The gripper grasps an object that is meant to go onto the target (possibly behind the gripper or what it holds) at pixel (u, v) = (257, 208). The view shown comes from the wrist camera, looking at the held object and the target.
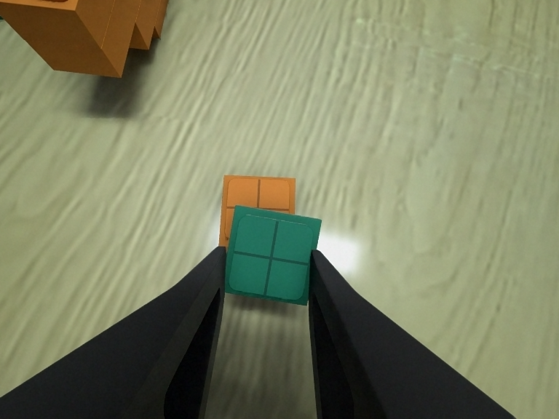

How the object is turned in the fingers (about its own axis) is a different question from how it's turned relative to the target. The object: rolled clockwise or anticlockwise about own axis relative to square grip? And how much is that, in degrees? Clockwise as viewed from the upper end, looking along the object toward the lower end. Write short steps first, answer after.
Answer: Across its lower end, its midline runs from (231, 245) to (311, 258)
Square in the fingers, that would run from (230, 250) to (312, 253)
So it's rolled about 7° clockwise
Answer: 7° clockwise

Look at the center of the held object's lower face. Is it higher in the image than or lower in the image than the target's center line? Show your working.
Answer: Lower end at (271, 252), target at (257, 208)
Gap along the axis ≈ 5.3 mm
Pushed straight on, it lands at (271, 253)
Its miss has a component of 44.8 px toward the bottom of the picture
Scale that way ≈ 2.41 px/mm
Offset = 44.8 / 2.41 = 18.6 mm
Answer: Lower

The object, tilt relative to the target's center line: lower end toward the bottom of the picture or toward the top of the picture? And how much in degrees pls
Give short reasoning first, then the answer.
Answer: Lower end at (271, 252)
10 mm back along its center line: (271, 256)
If it were straight, that would be at (271, 248)
The difference has a component of 7.3 px toward the bottom of the picture
At about 2.8 px/mm, that's 7.3 / 2.8 = 2.6 mm
Its upper end leans asin(2.6 / 10) = 15° that way, so its lower end points toward the top of the picture
Answer: 15° up

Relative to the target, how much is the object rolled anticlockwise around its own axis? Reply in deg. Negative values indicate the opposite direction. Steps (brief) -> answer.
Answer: Across its lower end, its midline runs from (231, 245) to (311, 258)
Matched to the target, that would run from (230, 250) to (312, 253)
So it's rolled about 7° clockwise
Answer: -7

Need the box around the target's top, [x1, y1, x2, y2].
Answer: [223, 176, 290, 241]

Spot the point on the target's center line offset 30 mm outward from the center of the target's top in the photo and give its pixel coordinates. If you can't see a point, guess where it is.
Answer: (255, 186)

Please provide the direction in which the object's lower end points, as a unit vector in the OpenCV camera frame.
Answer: [-0.02, -0.02, 1.00]
